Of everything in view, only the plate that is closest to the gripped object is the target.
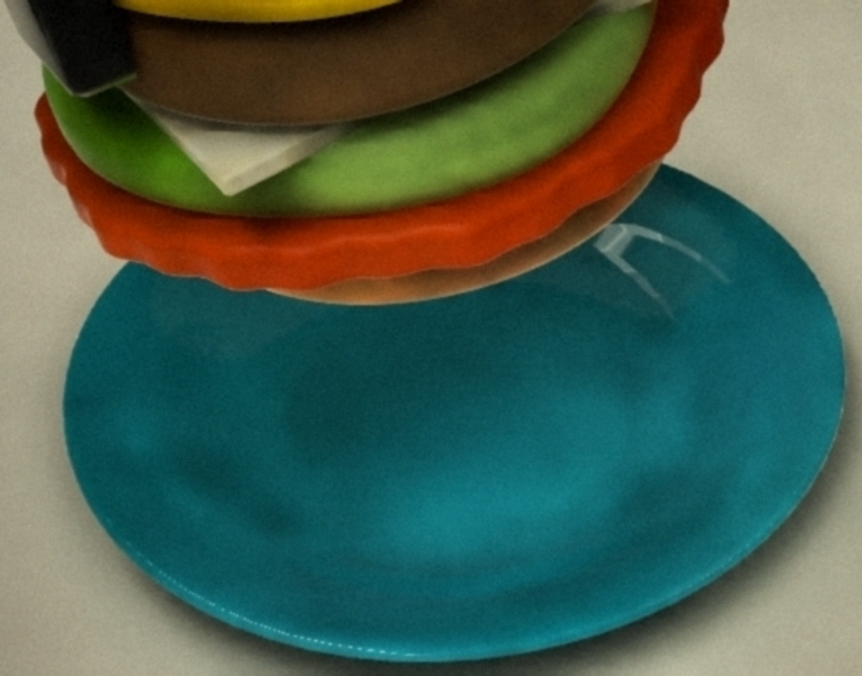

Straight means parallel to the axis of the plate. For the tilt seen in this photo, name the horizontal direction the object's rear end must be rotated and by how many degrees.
Right, 11°
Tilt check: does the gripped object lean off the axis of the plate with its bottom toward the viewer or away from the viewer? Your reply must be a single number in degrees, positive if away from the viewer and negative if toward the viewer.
3
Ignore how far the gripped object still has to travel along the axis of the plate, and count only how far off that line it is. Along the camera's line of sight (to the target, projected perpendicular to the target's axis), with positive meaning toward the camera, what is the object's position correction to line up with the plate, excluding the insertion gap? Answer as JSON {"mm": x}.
{"mm": -0.8}
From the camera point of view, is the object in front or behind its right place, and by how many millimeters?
In front, 0.8 mm
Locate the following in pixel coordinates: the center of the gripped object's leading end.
(428, 144)
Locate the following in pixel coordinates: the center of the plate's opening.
(447, 373)
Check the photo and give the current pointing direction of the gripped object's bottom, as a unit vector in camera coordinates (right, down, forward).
[0.18, 0.73, 0.66]
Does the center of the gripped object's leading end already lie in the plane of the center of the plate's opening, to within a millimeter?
no
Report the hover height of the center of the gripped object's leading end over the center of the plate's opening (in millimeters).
35.0 mm
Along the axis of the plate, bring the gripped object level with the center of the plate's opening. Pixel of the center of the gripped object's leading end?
(438, 377)
